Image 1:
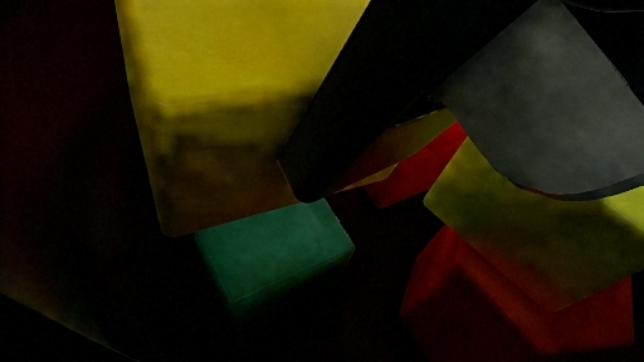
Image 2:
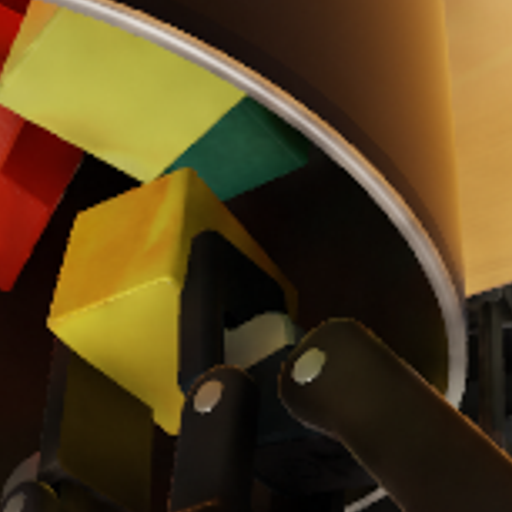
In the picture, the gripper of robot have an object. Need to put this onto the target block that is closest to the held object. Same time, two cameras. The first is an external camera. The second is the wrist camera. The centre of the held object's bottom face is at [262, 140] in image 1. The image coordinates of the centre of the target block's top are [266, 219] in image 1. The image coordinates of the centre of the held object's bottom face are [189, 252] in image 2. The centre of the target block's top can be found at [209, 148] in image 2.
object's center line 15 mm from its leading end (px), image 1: [277, 80]
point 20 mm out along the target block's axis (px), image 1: [273, 168]
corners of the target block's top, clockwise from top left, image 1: [174, 189], [295, 149], [359, 248], [228, 311]
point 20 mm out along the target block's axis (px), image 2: [196, 218]
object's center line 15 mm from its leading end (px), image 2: [180, 309]
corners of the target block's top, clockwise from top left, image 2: [107, 131], [219, 72], [310, 165], [200, 213]
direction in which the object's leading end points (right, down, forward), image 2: [0.10, -0.74, 0.66]
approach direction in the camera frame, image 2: [0.13, -0.80, 0.58]
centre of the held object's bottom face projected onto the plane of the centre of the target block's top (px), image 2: [207, 156]
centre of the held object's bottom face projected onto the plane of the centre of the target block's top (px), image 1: [256, 215]

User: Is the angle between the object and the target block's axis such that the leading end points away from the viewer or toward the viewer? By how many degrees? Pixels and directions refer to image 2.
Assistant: 6° away

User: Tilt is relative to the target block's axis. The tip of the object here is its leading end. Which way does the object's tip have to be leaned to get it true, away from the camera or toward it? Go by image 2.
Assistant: Toward

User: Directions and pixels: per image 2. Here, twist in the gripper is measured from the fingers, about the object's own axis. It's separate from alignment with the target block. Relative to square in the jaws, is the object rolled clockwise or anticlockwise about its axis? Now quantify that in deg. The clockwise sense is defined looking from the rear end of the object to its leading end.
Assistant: 7° clockwise

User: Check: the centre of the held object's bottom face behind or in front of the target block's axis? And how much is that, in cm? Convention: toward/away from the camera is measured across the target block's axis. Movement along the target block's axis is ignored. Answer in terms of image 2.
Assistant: 0.3 cm behind

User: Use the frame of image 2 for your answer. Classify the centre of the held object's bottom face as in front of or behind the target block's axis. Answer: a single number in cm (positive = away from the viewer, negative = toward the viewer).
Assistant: +0.3

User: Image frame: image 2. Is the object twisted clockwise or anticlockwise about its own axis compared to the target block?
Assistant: clockwise

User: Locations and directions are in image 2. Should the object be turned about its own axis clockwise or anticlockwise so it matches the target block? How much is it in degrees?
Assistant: 5° anticlockwise

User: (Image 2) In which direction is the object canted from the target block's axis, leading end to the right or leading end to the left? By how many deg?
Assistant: 1° left

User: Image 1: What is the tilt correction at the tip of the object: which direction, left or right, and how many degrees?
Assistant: Right, 5°

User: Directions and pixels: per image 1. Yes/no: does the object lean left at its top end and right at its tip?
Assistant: no
